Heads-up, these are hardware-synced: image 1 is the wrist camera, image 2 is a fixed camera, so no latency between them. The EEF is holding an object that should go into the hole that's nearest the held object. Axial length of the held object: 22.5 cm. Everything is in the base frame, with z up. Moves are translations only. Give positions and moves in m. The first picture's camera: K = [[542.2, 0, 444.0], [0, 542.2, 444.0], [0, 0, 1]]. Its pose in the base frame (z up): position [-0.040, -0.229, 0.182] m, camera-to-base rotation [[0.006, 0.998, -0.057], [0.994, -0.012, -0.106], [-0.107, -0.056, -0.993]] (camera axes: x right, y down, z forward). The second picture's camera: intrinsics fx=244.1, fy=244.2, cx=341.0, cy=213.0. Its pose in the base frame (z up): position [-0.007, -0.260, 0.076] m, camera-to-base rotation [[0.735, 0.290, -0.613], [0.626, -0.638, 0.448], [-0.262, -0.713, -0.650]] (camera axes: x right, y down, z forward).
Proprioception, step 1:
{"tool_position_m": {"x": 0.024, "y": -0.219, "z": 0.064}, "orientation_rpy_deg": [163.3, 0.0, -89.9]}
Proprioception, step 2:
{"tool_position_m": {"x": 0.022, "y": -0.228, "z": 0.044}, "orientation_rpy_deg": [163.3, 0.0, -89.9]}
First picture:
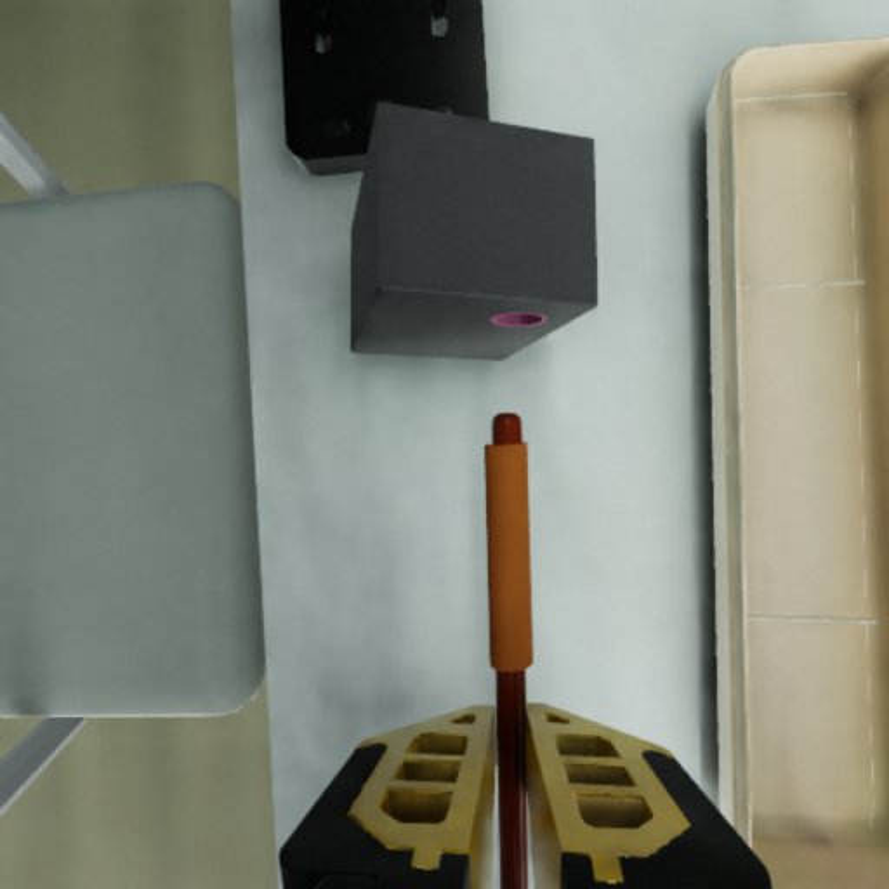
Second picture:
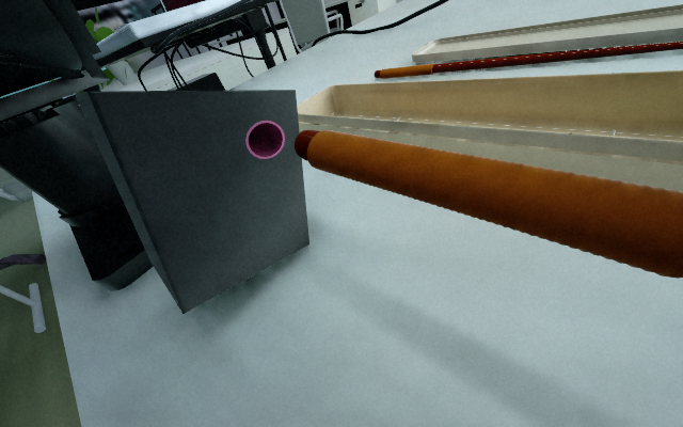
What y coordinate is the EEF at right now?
-0.228 m
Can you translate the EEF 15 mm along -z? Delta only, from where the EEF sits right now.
{"x": 0.000, "y": 0.000, "z": -0.015}
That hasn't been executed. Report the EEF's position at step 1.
{"x": 0.024, "y": -0.219, "z": 0.064}
